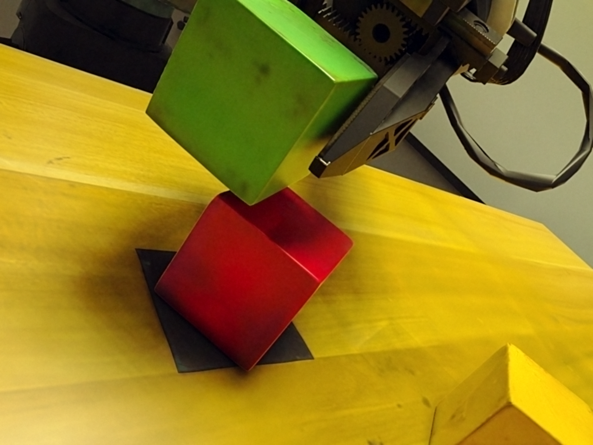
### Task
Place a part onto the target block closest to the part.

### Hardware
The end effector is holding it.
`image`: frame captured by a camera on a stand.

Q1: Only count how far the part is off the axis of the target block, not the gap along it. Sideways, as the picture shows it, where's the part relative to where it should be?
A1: Too far left
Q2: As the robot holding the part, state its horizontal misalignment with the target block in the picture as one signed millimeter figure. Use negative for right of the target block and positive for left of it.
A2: +26.8 mm
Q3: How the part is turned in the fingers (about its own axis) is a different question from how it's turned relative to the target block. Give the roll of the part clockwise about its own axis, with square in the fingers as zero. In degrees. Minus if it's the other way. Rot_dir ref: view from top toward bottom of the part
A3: +3
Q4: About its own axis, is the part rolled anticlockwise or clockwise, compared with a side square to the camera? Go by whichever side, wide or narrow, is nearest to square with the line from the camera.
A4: clockwise
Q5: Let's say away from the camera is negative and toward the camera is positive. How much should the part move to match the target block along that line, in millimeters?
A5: +1.4 mm
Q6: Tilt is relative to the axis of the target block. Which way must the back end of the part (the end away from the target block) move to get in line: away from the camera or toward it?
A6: Away from the camera
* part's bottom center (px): (233, 147)
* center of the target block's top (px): (292, 219)
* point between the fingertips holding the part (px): (244, 103)
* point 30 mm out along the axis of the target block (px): (349, 141)
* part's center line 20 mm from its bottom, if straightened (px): (268, 91)
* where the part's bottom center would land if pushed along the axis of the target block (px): (220, 168)
